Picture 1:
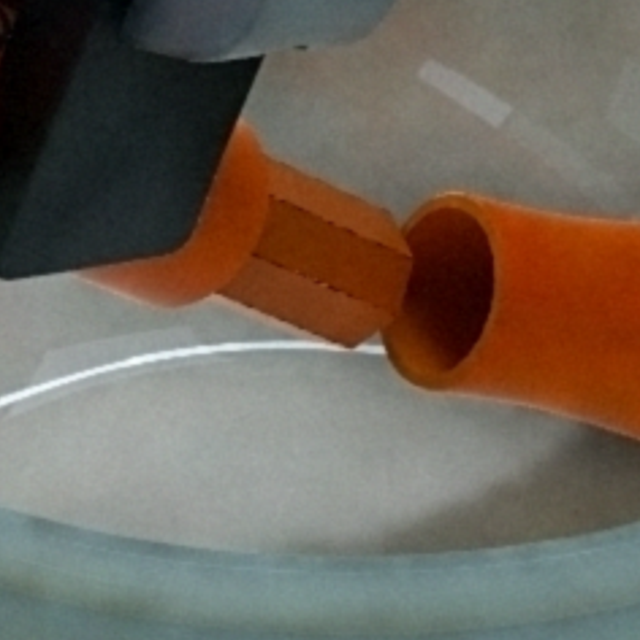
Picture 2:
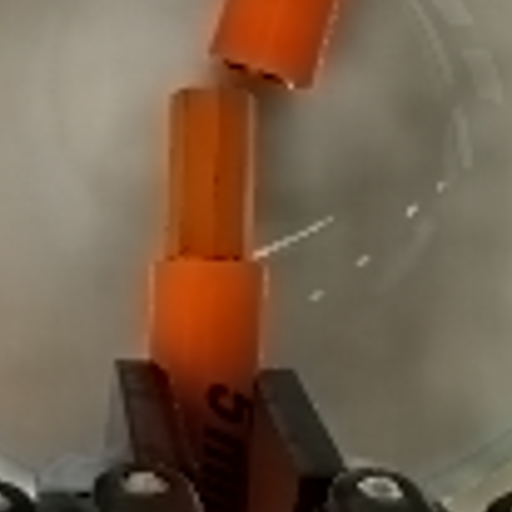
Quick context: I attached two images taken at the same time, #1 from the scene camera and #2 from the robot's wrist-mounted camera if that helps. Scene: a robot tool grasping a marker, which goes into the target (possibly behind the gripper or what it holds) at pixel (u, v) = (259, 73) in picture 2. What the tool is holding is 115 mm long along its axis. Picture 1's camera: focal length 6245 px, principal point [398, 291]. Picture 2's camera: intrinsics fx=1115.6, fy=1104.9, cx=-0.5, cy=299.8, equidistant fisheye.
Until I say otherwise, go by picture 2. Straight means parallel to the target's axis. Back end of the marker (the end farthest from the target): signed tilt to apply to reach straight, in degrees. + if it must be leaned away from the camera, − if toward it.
13°
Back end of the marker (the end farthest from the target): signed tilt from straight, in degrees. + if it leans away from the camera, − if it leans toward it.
-13°
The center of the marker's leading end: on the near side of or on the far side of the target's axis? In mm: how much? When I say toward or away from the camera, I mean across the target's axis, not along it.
Far side, 2 mm
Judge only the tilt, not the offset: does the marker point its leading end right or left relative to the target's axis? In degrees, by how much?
Left, 15 degrees
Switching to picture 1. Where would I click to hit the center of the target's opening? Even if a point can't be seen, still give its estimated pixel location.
[439, 291]
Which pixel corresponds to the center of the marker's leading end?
[347, 276]
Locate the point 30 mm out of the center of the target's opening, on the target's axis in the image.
[163, 240]
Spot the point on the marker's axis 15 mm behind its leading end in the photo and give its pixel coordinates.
[255, 236]
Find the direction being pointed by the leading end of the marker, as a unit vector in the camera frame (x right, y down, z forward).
[0.51, 0.22, 0.83]
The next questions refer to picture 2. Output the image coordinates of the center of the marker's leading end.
[213, 96]
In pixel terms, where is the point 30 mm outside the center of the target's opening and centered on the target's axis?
[202, 253]
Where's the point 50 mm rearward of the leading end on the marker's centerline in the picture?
[201, 412]
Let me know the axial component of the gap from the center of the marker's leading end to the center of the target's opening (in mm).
6 mm
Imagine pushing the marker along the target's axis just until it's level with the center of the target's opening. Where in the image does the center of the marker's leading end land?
[223, 63]
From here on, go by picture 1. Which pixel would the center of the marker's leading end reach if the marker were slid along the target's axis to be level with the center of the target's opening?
[397, 285]
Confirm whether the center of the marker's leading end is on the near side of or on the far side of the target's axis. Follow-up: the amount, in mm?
Far side, 6 mm
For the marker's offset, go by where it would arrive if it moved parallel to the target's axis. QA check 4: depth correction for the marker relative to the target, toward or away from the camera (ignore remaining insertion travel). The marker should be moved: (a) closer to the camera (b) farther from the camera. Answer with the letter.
a
